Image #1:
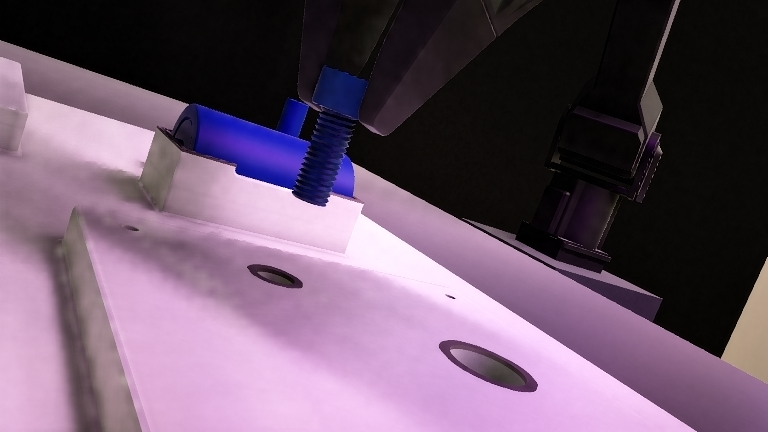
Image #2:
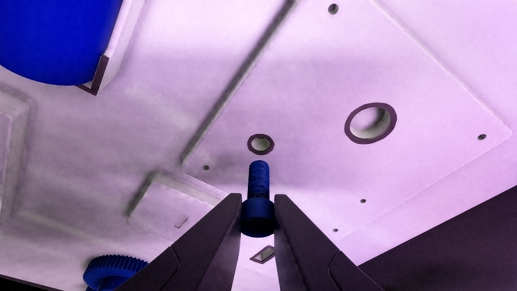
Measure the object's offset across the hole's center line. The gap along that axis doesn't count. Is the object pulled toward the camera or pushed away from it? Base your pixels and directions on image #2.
pulled
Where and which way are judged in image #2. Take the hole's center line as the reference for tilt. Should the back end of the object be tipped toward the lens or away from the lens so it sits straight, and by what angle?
Toward the lens, 1.7°
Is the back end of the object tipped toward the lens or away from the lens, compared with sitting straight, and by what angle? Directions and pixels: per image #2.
Away from the lens, 1.7°
